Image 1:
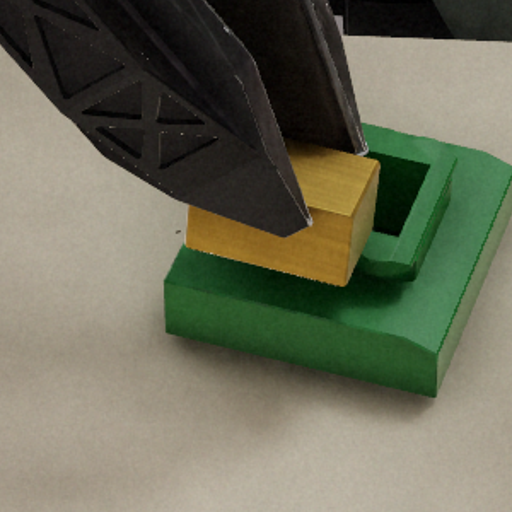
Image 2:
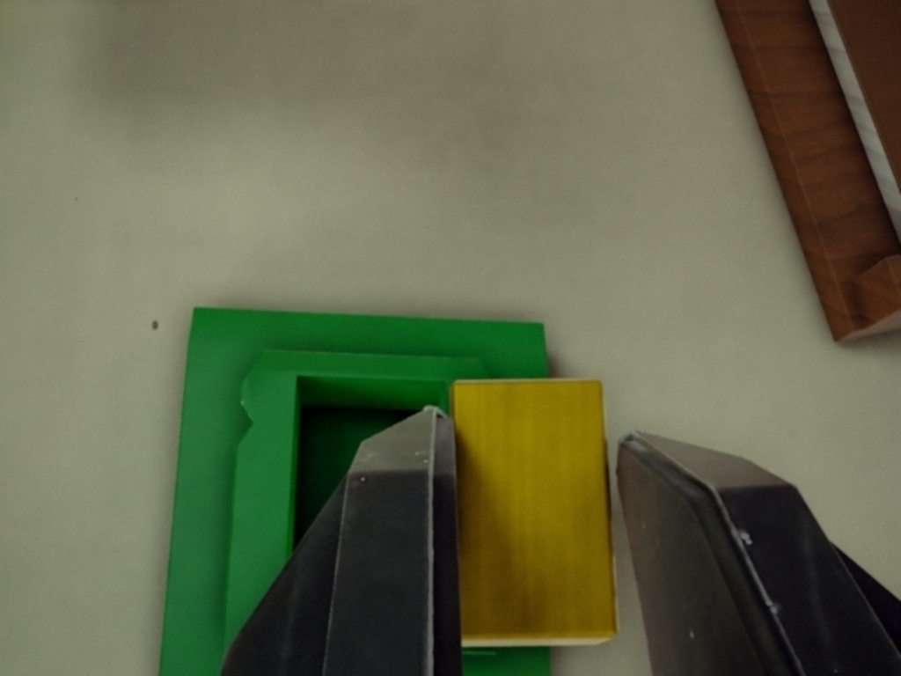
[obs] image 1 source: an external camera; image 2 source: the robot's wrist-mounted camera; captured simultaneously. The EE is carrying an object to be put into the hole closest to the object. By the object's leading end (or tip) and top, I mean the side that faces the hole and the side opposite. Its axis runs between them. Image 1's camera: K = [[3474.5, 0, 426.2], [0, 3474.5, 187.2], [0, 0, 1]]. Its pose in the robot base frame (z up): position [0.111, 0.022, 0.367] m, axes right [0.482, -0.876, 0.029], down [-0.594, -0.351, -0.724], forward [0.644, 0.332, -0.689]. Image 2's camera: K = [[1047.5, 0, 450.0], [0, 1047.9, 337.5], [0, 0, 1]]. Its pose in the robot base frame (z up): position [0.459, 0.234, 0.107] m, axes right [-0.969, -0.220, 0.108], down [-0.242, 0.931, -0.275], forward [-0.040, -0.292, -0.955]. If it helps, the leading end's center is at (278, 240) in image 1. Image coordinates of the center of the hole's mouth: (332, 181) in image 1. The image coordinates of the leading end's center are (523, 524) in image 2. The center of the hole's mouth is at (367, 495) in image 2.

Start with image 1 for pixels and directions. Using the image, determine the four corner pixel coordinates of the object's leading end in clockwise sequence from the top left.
(214, 190), (373, 230), (344, 291), (182, 250)
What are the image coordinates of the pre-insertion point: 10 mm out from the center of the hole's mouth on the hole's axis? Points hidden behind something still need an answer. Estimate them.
(332, 135)
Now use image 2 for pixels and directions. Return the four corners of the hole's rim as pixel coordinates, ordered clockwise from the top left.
(295, 374), (446, 380), (442, 623), (280, 621)
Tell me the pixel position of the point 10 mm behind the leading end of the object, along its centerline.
(529, 510)
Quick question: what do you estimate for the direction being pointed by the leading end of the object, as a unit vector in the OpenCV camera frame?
[0.01, 0.32, 0.95]
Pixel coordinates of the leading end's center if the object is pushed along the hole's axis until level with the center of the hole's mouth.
(520, 526)
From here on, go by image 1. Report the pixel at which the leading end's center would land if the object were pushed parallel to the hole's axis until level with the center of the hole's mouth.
(278, 251)
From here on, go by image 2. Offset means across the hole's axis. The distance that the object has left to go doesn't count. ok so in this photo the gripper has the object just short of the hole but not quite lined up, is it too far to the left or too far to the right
too far to the right
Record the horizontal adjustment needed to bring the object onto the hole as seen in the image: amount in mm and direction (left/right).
17 mm left
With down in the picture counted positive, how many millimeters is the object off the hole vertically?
3 mm
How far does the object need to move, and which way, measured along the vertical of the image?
3 mm toward the top
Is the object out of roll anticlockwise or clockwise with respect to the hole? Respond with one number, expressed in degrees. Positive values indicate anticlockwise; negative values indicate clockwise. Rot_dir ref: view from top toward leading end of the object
1
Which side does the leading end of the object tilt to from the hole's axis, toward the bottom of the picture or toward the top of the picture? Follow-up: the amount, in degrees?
Down, 2°
